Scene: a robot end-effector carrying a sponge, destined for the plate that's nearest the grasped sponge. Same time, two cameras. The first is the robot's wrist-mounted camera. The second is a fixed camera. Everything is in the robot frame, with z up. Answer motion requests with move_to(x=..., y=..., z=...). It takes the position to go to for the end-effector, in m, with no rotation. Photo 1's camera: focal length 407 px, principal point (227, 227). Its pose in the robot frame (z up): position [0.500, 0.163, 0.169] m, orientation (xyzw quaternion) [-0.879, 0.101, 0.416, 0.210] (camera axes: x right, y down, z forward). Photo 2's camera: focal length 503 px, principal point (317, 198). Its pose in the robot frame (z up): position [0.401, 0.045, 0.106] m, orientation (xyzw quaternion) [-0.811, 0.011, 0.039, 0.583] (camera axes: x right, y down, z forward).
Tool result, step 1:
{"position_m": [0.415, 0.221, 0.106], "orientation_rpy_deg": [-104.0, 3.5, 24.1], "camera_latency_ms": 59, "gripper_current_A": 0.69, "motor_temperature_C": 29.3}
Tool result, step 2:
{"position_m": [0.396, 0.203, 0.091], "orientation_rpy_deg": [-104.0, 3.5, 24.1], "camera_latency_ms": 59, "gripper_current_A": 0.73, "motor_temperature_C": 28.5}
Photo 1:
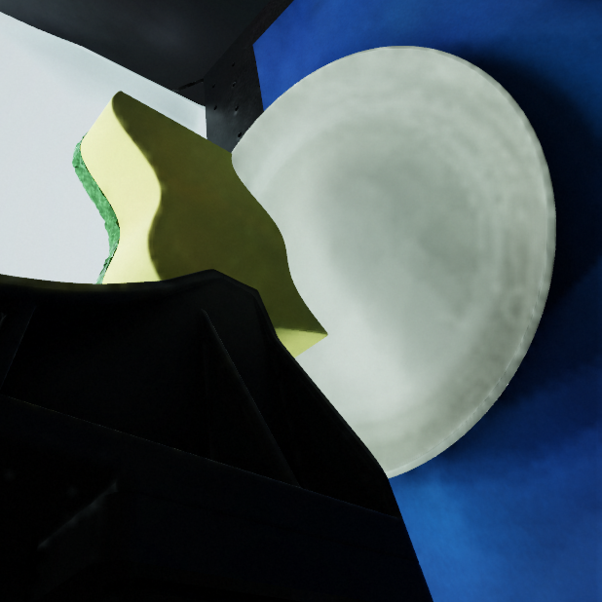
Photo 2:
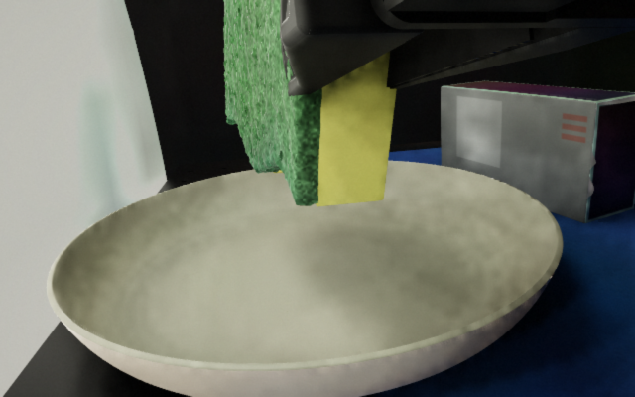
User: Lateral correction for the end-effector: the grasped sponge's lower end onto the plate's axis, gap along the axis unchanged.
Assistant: move_to(x=0.399, y=0.213, z=0.091)
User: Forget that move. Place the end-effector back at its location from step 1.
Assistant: move_to(x=0.415, y=0.221, z=0.106)
